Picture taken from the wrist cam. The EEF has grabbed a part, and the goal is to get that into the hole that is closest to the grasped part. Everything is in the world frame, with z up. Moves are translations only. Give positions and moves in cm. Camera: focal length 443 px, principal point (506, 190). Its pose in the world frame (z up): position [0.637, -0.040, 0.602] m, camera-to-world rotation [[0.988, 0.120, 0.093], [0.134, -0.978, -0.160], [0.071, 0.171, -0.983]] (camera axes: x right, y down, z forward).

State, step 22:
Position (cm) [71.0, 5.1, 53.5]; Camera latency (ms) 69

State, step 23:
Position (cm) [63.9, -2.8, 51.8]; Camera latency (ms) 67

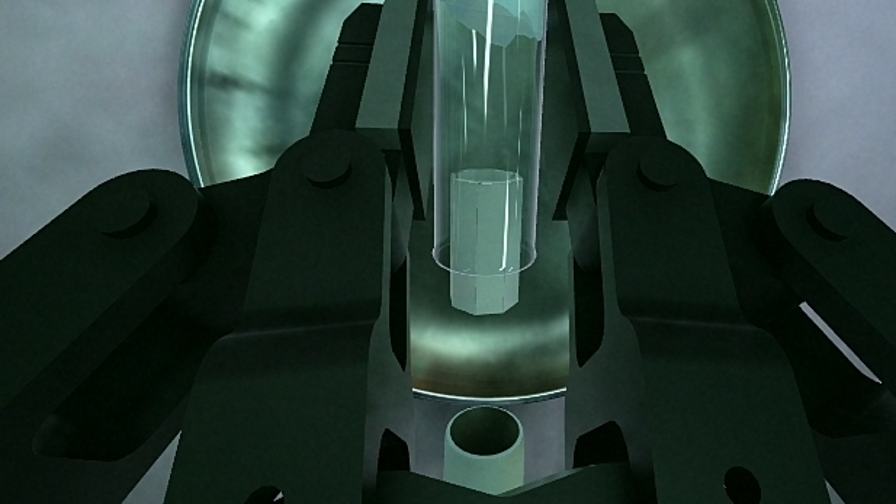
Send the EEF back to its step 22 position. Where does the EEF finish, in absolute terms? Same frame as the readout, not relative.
[71.0, 5.1, 53.5]
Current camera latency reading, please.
67 ms
